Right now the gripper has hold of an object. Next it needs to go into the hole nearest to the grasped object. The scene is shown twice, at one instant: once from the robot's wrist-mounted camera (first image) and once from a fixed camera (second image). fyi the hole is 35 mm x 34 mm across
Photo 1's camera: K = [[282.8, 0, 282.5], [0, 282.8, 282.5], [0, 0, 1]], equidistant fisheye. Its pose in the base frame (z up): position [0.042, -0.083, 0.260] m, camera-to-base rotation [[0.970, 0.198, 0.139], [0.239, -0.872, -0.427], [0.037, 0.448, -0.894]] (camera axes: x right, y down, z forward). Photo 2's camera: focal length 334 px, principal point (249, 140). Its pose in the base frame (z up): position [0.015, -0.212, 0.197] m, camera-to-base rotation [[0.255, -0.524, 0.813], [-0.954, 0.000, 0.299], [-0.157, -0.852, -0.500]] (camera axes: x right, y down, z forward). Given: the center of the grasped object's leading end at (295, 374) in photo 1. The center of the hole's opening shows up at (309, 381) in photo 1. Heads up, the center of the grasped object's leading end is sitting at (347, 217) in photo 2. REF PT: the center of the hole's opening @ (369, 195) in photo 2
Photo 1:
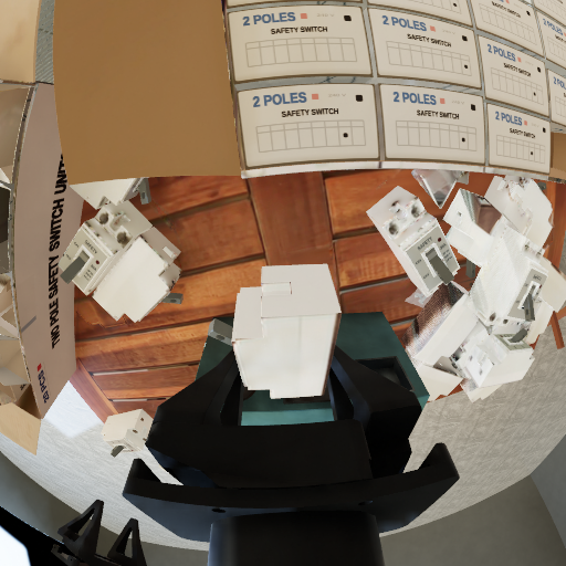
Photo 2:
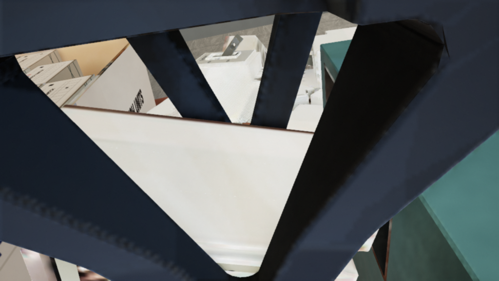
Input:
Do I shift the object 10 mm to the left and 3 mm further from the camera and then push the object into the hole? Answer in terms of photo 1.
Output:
Not yet. That move goes the wrong way. Tilt the object's rear end 16° further from the camera, pivoting on its leading end. Shift the object 10 mm to the right and 3 mm further from the camera. Then slide it straight in.

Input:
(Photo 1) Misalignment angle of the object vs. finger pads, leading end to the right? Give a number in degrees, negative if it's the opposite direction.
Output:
0
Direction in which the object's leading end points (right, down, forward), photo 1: [0.03, 0.74, 0.68]
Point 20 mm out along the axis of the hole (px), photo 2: (303, 202)
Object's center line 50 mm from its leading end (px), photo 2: (166, 203)
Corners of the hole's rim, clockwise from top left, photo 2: (354, 119), (392, 184), (385, 280), (354, 201)
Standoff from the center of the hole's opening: 9 mm
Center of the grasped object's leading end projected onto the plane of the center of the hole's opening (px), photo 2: (380, 213)
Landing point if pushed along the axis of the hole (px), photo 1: (295, 383)

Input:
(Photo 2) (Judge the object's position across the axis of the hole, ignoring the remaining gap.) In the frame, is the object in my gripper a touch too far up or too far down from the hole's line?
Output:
down
